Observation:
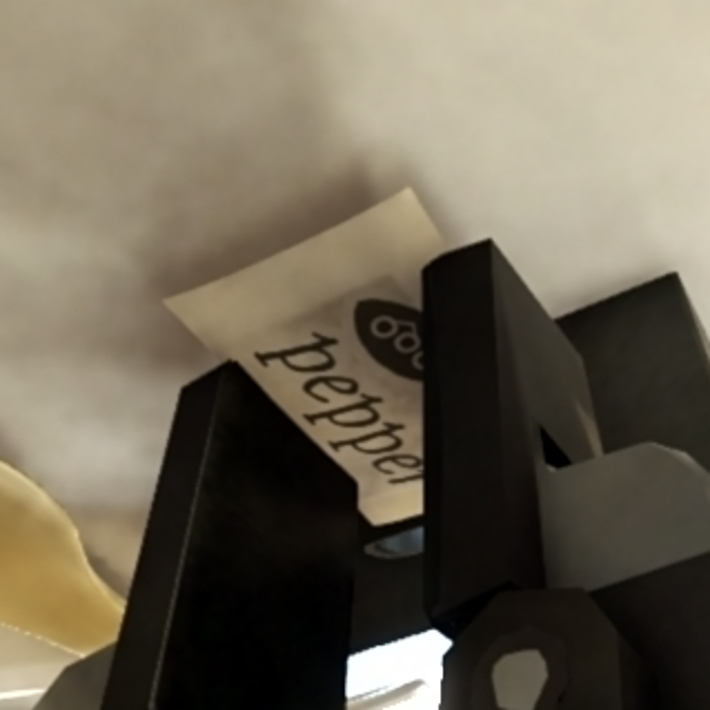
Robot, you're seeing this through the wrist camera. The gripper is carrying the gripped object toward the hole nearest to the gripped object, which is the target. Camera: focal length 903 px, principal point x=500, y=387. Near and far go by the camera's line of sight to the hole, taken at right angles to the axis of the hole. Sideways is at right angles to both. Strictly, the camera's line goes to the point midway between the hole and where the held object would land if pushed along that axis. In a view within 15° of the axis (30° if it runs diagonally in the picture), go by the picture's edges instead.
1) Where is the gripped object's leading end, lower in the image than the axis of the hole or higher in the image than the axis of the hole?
Higher
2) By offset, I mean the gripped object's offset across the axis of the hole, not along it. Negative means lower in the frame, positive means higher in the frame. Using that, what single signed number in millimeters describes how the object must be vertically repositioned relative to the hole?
-3.2 mm
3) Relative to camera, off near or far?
Near
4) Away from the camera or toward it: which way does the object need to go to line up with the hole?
away
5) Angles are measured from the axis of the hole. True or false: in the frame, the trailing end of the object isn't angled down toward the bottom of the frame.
True
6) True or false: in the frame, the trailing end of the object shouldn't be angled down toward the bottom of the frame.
False
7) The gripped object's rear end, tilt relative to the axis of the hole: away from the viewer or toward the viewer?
Away
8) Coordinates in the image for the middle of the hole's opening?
x=470, y=522
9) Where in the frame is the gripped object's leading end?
x=472, y=493
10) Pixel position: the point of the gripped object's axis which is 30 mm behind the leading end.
x=328, y=313
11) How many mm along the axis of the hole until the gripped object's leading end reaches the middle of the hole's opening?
8.1 mm
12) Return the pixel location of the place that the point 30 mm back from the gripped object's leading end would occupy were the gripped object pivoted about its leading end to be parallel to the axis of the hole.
x=333, y=419
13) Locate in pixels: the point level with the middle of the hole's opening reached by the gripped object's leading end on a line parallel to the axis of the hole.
x=499, y=507
